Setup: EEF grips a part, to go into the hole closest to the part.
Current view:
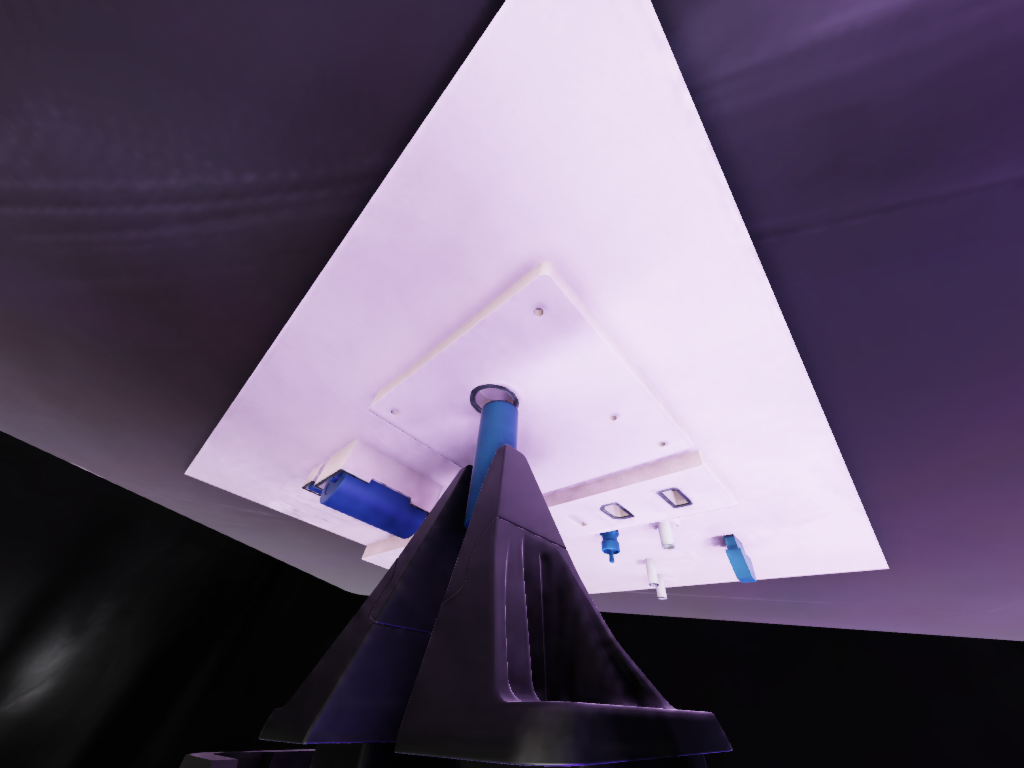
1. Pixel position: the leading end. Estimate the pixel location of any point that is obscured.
(500, 412)
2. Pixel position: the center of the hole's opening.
(494, 401)
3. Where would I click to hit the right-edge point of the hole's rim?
(513, 405)
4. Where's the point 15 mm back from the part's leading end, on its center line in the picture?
(497, 440)
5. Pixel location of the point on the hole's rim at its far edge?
(491, 413)
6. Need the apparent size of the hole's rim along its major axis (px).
39 px
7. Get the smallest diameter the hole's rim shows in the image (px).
26 px
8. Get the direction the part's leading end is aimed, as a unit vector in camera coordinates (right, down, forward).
[0.04, -0.66, 0.75]
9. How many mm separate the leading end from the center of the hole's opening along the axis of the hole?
5.4 mm
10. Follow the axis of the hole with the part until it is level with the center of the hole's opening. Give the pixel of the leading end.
(501, 403)
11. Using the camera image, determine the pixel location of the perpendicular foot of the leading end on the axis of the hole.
(492, 410)
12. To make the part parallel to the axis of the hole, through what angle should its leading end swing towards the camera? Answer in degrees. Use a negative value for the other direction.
+4
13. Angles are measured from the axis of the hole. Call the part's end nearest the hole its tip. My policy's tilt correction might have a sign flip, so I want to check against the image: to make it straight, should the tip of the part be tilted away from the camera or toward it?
The tip should be tilted toward the camera.
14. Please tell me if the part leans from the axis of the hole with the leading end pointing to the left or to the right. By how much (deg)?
Left, 4 degrees
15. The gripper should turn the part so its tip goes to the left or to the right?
So the tip goes to the right.
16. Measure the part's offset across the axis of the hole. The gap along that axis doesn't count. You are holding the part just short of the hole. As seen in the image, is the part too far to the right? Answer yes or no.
Yes
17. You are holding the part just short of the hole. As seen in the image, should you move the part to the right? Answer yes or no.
No
